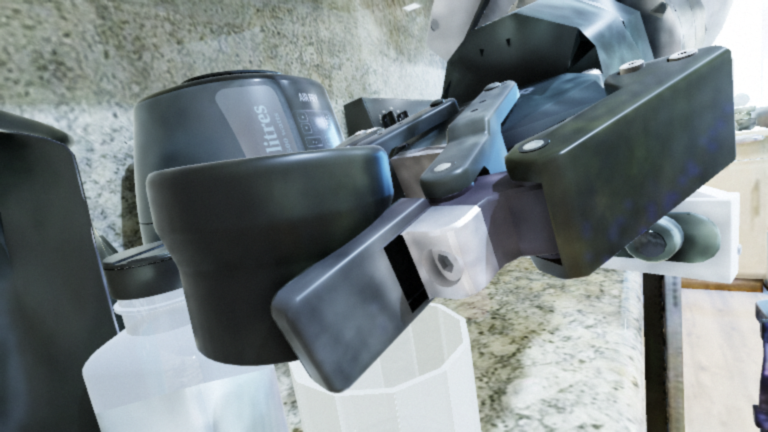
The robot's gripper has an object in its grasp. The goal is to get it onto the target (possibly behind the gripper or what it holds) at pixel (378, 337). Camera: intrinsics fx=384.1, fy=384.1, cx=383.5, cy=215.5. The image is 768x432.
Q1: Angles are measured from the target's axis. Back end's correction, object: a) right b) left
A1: b
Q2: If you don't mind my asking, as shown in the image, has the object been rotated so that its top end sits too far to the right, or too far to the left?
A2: Its top end sits 2° too far to the right.
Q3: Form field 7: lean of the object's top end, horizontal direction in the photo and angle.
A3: Right, 2°
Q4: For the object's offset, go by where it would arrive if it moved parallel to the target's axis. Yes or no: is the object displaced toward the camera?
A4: No
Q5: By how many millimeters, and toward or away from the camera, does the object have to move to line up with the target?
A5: 11 mm toward the camera.
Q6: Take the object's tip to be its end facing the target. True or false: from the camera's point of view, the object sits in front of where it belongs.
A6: False
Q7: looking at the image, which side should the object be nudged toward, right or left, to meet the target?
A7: right
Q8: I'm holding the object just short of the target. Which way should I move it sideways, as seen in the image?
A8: Right.
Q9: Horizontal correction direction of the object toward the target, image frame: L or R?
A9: R
